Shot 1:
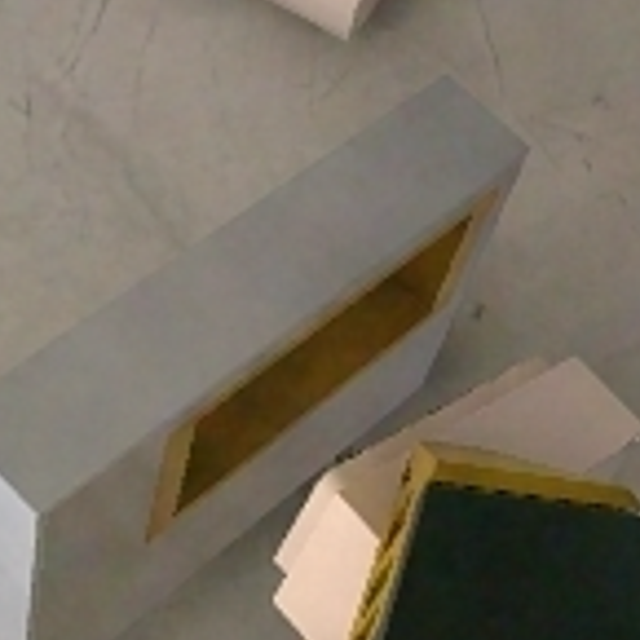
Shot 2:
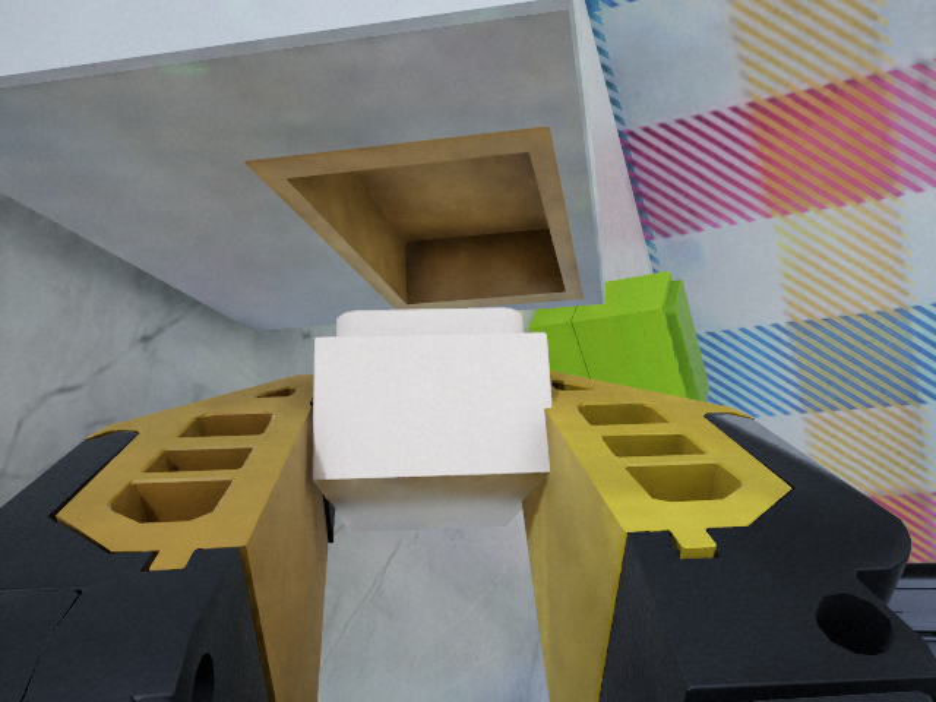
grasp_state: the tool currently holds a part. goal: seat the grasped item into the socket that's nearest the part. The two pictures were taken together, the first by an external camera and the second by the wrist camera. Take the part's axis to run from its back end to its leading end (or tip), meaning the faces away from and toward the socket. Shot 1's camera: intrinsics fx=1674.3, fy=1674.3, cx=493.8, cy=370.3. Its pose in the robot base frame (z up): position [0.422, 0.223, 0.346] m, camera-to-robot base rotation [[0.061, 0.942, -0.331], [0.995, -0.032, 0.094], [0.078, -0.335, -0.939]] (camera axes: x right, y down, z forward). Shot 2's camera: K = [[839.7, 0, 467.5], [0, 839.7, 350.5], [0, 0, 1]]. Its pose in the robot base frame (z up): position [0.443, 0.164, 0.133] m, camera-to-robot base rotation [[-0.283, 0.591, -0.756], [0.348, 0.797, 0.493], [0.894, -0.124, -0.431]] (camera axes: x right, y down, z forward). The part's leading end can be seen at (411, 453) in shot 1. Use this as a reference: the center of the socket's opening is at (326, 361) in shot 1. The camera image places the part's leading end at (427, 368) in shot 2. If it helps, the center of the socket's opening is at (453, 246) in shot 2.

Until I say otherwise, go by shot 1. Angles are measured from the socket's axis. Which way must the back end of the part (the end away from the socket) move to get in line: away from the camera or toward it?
Away from the camera
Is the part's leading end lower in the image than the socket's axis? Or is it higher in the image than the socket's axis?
Lower
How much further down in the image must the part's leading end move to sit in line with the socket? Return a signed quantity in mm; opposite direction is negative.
-1.1
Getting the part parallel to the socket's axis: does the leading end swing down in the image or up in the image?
Down
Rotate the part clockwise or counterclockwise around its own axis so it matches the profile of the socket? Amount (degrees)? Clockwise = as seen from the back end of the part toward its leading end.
Counterclockwise, 14°
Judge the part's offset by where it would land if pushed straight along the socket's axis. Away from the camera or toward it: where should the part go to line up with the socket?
Toward it
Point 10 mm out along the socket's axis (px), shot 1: (366, 400)
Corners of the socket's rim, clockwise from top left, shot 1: (196, 421), (475, 210), (429, 314), (173, 517)
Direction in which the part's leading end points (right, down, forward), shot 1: [-0.67, -0.70, 0.25]
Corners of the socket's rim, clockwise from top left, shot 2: (285, 178), (529, 151), (565, 291), (406, 304)
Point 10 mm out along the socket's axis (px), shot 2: (454, 301)
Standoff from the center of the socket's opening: 21.2 mm
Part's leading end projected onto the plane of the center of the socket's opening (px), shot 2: (425, 252)
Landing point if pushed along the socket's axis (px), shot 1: (327, 372)
